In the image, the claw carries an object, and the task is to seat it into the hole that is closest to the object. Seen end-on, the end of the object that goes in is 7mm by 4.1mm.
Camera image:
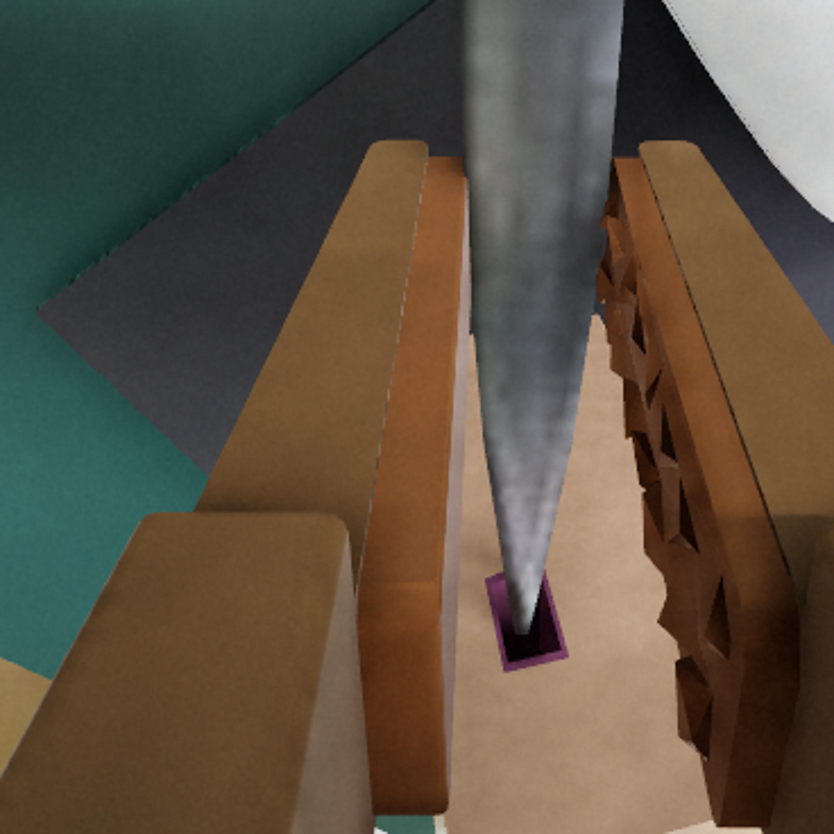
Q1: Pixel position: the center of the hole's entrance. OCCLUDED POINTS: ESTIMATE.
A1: (524, 614)
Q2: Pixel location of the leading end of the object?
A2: (520, 600)
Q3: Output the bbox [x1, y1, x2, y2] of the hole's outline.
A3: [490, 571, 561, 663]
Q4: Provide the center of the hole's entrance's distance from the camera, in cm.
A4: 12.2 cm
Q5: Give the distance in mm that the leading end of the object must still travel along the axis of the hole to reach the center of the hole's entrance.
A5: 2 mm
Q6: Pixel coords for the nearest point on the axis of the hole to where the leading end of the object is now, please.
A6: (524, 605)
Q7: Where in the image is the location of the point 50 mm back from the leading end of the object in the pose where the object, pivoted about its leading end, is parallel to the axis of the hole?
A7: (524, 269)
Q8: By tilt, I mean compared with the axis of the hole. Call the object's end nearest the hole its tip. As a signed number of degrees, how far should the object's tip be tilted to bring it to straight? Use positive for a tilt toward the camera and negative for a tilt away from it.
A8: +9.6°
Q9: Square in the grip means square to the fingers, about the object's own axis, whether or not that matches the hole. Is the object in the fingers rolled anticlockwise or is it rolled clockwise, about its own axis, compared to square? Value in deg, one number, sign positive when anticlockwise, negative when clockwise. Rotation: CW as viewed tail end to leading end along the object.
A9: -0.4
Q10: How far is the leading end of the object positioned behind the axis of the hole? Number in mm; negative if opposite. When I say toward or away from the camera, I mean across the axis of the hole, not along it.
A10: 1
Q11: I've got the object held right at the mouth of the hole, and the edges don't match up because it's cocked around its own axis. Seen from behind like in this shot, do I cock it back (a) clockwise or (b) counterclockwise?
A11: b
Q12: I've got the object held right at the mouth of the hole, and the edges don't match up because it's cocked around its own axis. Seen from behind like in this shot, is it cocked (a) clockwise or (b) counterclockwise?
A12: a
